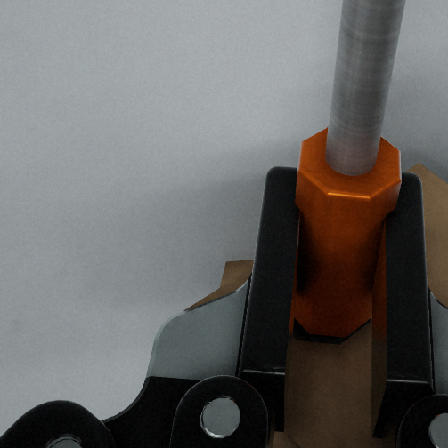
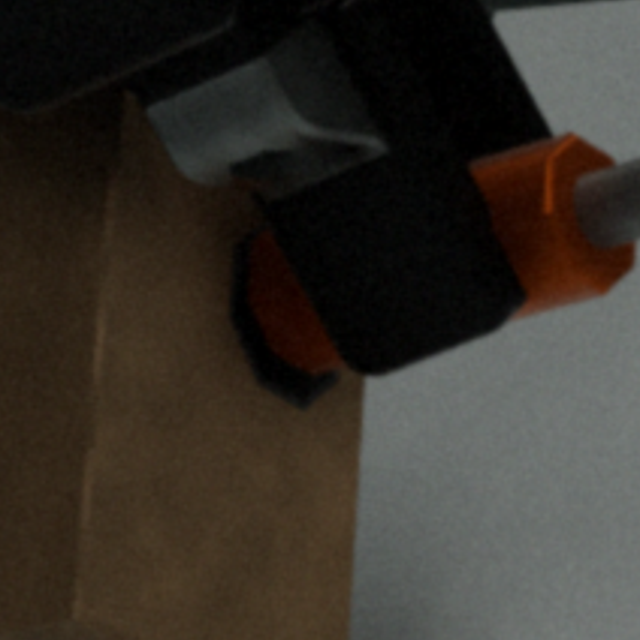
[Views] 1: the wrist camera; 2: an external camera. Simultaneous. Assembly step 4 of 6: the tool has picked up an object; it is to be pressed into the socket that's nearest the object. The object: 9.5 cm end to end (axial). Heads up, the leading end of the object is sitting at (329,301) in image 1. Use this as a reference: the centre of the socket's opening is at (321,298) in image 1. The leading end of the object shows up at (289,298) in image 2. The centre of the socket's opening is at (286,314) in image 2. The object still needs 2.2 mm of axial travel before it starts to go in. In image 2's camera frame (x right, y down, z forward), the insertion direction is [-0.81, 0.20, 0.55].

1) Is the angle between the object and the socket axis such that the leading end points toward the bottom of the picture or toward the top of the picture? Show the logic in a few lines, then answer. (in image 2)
Leading end at (289,298)
30 mm back along its center line: (517,233)
If it were straight, that would be at (522,242)
The difference has a component of 9.3 px toward the top of the picture
At about 9.64 px/mm, that's 9.3 / 9.64 = 1.0 mm
Its tail end leans asin(1.0 / 30) = 2° that way, so its leading end points toward the bottom of the picture
Answer: down
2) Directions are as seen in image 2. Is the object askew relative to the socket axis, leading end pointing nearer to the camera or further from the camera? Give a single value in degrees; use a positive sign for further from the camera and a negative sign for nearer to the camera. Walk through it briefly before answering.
Leading end at (289,298)
30 mm back along its center line: (517,233)
If it were straight, that would be at (522,242)
The difference has a component of 2.5 px nearer to the camera
At about 5.17 px/mm, that's 2.5 / 5.17 = 0.5 mm
Its tail end leans asin(0.5 / 30) = 1° that way, so its leading end points further from the camera
Answer: +1
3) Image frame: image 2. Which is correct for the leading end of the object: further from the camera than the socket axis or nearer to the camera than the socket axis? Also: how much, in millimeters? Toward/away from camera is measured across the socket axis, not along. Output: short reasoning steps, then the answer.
Image 2: leading end at (289,298), socket at (286,314)
Image 1: leading end at (329,301), socket at (321,298)
Let g be the gap along the axis, d the offset away from image 2's camera, and s the offset downward in image 2
s ≈ -1.5 mm
In image 2 it looks 0.7 mm out along the axis: 0.82 g + 0.57 d = 0.7
In image 1 it looks 1.5 mm across the axis (right is positive): -0.97 d + 0.23 s = 1.5
Solving: g = 2.2 mm, d = -1.9 mm
Answer: 1.9 mm nearer
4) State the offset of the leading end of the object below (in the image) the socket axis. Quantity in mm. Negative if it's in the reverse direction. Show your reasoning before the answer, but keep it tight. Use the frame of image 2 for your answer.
Leading end at (289,298), socket at (286,314)
Gap along the axis ≈ 2.2 mm
Pushed straight in, it lands at (272,302)
Its miss has a component of 14.5 px toward the top of the picture
Scale that way ≈ 9.36 px/mm
Offset = 14.5 / 9.36 = 1.5 mm
Answer: -1.5
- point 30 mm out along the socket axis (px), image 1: (334,193)
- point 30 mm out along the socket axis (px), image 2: (517,258)
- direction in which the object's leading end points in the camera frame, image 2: [-0.79, 0.23, 0.57]
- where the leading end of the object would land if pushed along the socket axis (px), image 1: (328,308)
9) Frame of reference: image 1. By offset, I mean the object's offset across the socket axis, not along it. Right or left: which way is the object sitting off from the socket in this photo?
right
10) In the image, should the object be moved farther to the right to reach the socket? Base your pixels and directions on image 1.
No
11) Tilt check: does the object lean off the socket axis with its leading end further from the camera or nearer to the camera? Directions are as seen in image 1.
further
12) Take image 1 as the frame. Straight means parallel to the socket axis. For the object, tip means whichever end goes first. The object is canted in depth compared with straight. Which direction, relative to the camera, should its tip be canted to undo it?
Toward the camera
